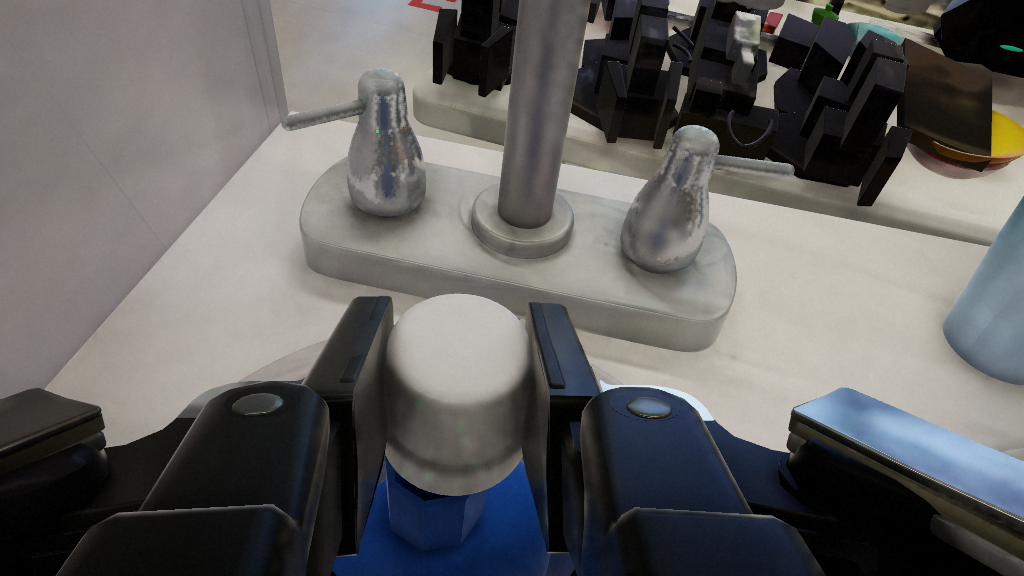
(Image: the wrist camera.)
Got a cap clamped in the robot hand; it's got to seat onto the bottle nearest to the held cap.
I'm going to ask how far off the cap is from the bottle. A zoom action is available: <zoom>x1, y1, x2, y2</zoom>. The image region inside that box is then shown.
<zoom>310, 266, 620, 576</zoom>
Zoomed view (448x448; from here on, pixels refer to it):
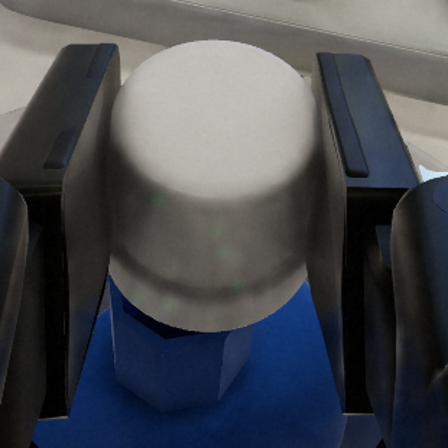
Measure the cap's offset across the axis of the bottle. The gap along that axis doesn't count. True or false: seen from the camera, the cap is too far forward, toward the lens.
True
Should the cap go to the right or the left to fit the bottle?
It should go to the left.
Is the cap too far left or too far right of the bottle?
right
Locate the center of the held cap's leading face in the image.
(210, 232)
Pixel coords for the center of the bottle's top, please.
(182, 278)
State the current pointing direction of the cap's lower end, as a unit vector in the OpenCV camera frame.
[-0.10, 0.69, 0.72]
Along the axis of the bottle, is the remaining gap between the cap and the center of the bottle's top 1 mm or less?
No
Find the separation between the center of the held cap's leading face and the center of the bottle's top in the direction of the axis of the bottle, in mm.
14.2
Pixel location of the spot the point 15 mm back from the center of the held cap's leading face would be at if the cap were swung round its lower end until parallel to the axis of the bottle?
(214, 156)
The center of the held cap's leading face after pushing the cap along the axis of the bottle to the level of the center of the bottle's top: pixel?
(206, 292)
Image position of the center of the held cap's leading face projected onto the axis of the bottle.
(183, 217)
